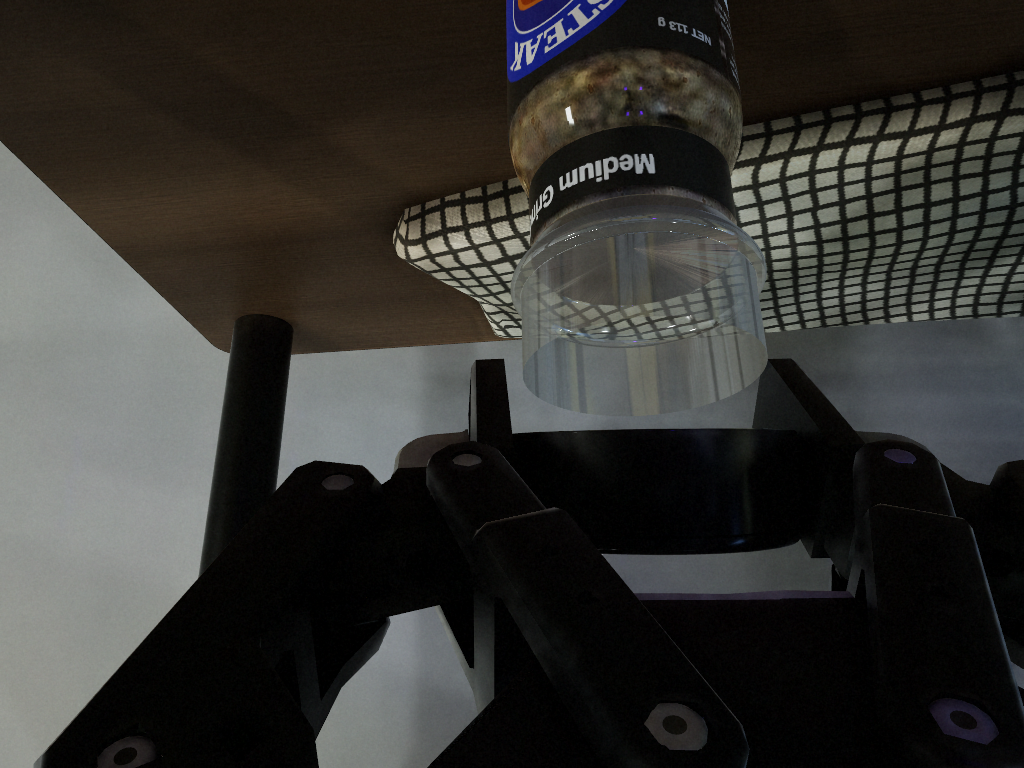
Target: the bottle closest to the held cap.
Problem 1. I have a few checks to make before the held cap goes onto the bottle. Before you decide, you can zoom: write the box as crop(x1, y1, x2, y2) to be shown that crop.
crop(394, 50, 1024, 680)
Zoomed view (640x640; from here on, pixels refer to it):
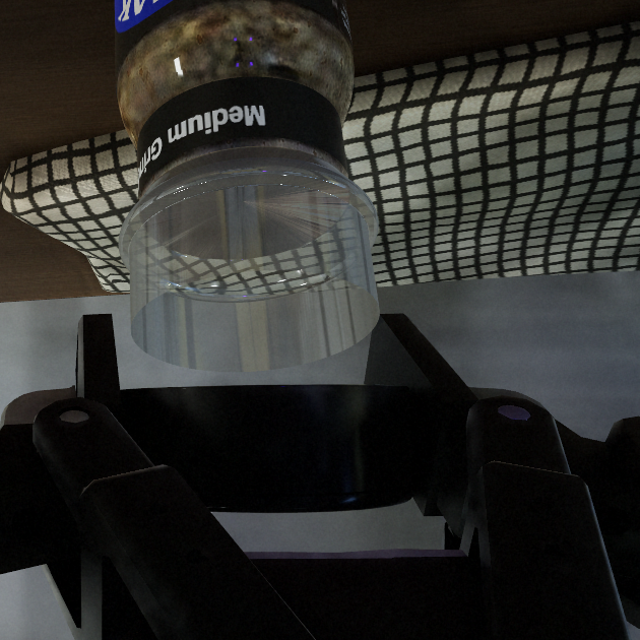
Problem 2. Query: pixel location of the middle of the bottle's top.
(246, 250)
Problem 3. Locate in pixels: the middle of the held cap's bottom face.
(257, 389)
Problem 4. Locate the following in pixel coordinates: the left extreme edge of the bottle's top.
(119, 262)
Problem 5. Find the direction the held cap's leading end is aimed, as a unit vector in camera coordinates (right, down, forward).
[-0.01, -1.00, 0.09]
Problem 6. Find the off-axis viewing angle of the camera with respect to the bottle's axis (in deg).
61°
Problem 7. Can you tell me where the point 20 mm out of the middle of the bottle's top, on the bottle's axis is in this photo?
(253, 341)
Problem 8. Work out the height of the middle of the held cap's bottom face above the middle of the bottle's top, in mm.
32.3 mm
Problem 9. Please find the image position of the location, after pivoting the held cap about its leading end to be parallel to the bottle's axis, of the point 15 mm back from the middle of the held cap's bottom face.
(263, 470)
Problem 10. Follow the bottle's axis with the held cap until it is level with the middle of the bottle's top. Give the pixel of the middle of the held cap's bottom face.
(244, 233)
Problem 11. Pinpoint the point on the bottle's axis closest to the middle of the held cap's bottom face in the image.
(258, 401)
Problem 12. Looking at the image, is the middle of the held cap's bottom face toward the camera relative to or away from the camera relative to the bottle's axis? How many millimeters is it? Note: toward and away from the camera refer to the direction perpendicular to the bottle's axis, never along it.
toward, 6.8 mm
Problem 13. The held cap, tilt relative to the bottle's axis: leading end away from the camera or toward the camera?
toward
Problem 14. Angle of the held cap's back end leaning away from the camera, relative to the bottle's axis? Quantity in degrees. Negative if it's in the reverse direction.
18
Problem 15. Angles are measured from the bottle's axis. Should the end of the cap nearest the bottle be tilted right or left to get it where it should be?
left
